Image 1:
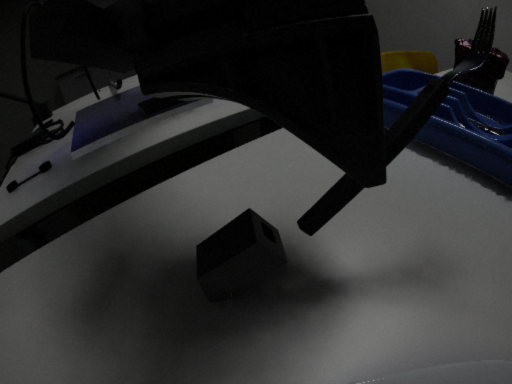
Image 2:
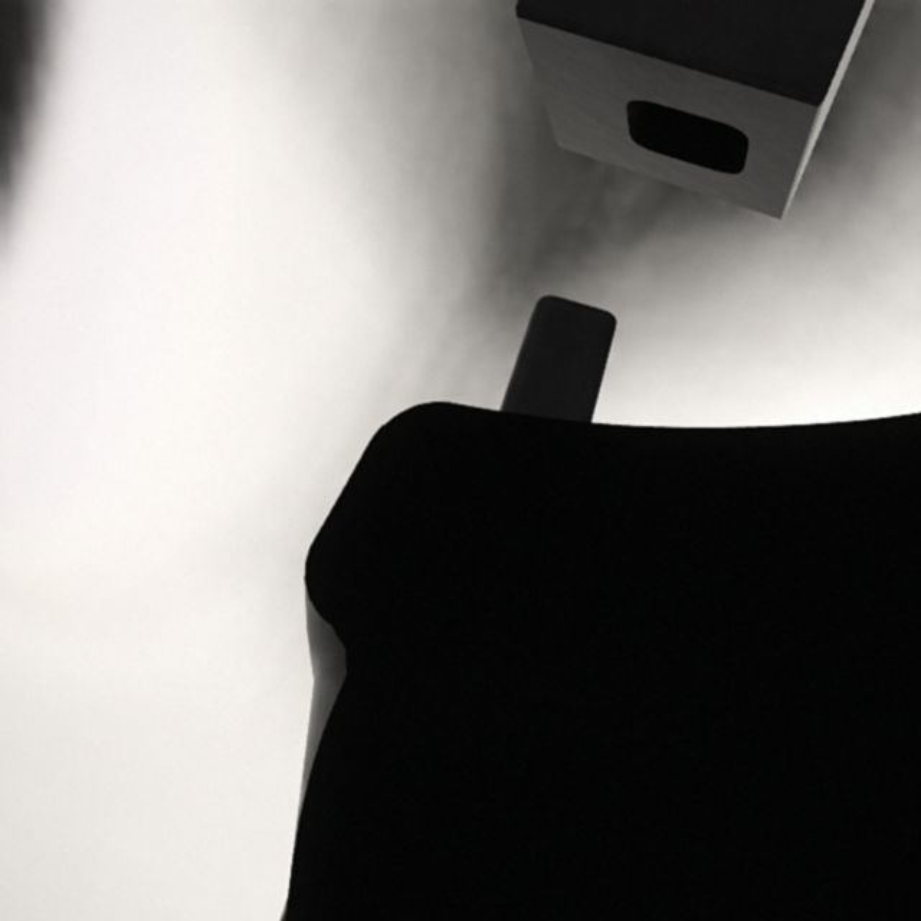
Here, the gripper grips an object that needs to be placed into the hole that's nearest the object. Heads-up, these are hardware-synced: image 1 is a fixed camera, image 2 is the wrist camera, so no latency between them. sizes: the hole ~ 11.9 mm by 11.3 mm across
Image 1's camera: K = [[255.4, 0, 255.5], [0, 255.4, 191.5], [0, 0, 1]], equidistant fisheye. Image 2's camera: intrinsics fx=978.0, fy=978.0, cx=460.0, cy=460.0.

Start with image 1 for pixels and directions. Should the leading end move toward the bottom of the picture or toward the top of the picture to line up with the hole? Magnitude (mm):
up, 9.3 mm

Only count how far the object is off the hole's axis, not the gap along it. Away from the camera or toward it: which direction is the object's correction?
Toward the camera.

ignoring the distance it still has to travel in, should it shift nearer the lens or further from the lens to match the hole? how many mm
nearer the lens, 3.2 mm

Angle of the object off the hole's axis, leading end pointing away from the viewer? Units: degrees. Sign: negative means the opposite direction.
0.2

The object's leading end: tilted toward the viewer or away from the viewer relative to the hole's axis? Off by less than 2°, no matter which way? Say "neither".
neither

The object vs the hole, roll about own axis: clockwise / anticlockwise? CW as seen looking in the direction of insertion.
clockwise

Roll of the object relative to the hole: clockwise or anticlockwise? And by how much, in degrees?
clockwise, 12.7°

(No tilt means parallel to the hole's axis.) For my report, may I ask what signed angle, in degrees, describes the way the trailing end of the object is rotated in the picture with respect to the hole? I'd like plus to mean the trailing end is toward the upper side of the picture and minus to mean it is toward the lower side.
+9.6°
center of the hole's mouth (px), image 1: x=268, y=232
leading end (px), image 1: x=303, y=229
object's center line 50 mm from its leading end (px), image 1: x=369, y=165
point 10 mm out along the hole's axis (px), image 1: x=282, y=223
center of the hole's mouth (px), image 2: x=686, y=138
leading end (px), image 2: x=574, y=313
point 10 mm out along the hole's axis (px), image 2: x=643, y=241
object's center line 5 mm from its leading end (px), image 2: x=560, y=360
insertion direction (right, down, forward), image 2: [0.38, -0.92, -0.03]
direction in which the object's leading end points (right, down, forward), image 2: [0.29, -0.95, 0.11]
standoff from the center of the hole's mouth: 16.8 mm
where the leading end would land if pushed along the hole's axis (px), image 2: x=638, y=156
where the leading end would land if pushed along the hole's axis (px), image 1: x=279, y=245
